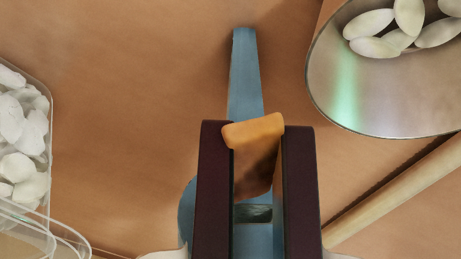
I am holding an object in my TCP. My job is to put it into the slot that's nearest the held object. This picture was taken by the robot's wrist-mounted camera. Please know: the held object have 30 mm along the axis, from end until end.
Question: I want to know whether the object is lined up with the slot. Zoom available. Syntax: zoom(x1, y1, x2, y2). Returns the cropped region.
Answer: zoom(140, 29, 370, 259)
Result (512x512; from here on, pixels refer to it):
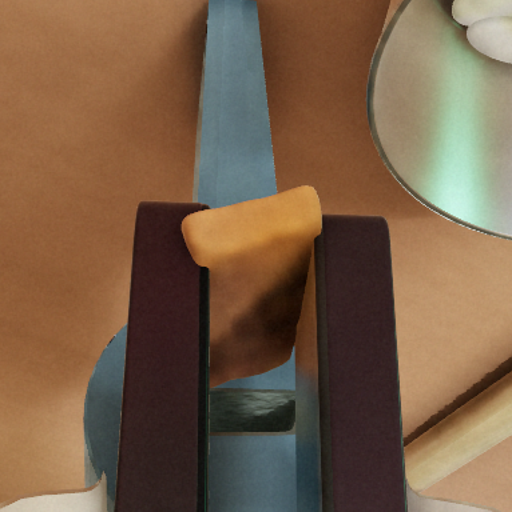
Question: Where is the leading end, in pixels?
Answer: [236, 368]
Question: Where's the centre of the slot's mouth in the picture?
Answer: [244, 412]
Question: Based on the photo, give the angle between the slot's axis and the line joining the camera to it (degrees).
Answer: 29 degrees
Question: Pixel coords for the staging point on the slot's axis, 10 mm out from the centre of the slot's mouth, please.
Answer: [252, 368]
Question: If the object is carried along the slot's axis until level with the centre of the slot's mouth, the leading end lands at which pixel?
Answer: [226, 427]
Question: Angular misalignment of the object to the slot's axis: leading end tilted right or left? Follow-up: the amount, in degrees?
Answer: Right, 1 degree
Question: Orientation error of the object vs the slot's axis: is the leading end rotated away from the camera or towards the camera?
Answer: Away
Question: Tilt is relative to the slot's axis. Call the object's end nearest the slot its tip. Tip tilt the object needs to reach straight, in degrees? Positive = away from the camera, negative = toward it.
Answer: -4°
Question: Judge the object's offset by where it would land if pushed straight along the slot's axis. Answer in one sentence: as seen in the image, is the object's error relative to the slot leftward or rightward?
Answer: Its error is leftward.
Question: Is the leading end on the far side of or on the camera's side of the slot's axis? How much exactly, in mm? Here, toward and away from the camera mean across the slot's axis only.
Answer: Camera's side, 2.4 mm
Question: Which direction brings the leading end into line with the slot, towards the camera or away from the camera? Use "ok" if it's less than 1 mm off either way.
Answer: Away
